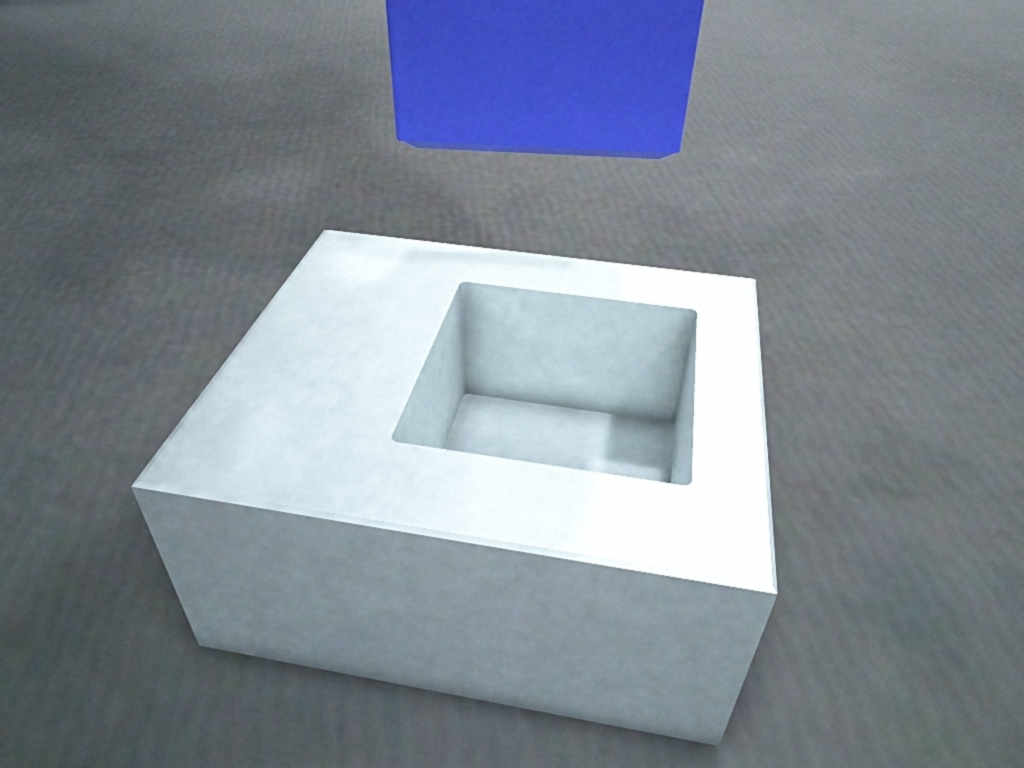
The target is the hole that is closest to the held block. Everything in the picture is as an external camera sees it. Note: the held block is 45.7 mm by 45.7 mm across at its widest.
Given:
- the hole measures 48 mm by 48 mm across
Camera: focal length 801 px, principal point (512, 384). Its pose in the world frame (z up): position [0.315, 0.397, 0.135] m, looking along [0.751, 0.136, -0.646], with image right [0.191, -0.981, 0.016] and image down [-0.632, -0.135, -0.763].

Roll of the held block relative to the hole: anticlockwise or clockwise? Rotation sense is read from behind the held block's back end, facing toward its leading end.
Anticlockwise
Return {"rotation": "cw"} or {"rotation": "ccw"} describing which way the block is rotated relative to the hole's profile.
{"rotation": "ccw"}
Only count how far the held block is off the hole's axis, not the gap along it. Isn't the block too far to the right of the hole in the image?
No
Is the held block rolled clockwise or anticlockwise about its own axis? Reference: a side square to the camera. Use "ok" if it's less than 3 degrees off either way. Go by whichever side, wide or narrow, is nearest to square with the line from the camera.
ok
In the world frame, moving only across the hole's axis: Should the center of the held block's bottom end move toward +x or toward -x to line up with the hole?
-x
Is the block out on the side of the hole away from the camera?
Yes
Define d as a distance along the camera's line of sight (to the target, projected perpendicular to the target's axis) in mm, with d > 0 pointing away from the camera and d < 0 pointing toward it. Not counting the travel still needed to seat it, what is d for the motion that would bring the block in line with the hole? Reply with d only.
-33.2
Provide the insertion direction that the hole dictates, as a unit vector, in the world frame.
[0.00, 0.00, -1.00]
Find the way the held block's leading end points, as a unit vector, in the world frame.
[0.01, 0.00, -1.00]
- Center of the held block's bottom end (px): (542, 104)
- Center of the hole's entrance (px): (559, 368)
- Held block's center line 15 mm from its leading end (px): (546, 17)
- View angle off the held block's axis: 69 degrees
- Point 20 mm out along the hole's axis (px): (565, 273)
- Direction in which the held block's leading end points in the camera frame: [-0.02, 0.76, 0.65]
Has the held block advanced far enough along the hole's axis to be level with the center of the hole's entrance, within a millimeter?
No
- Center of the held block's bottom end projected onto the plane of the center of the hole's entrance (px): (535, 268)
